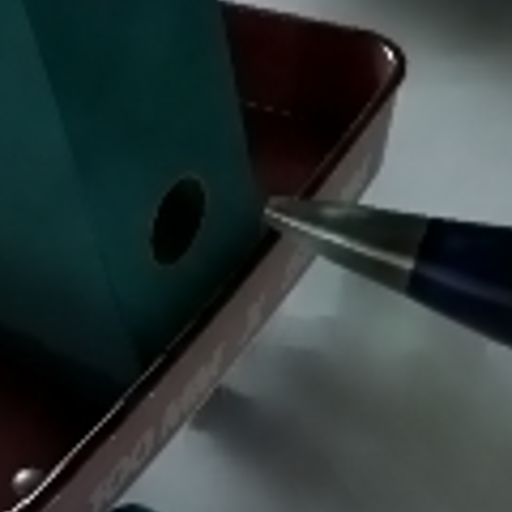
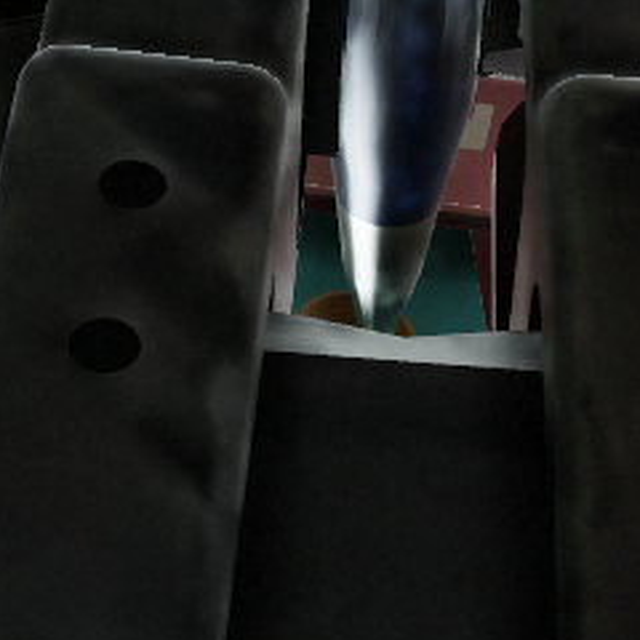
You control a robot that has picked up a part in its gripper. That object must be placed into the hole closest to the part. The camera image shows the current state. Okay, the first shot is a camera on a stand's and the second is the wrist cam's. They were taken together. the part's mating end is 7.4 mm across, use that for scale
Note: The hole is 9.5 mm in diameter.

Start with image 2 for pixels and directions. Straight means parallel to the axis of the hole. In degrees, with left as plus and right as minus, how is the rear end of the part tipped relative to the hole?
+9.5°
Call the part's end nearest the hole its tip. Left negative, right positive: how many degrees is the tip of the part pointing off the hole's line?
9.5°
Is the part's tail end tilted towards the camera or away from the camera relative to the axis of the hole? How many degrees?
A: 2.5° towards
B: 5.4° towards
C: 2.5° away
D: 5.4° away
D
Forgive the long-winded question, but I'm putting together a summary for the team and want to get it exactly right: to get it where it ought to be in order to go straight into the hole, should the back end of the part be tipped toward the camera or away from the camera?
Toward
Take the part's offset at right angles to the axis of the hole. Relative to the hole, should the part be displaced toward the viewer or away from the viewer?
Away from the viewer
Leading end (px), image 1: [267, 209]
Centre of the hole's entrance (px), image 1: [178, 221]
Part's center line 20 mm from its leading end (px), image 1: [471, 273]
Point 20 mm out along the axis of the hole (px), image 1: [355, 282]
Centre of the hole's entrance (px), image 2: [354, 346]
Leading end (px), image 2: [377, 329]
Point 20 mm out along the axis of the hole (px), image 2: [405, 196]
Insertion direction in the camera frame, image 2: [-0.14, 0.65, 0.75]
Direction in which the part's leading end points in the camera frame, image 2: [-0.01, 0.75, 0.66]
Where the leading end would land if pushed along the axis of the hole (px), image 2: [350, 405]
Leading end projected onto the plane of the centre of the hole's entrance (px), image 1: [174, 178]
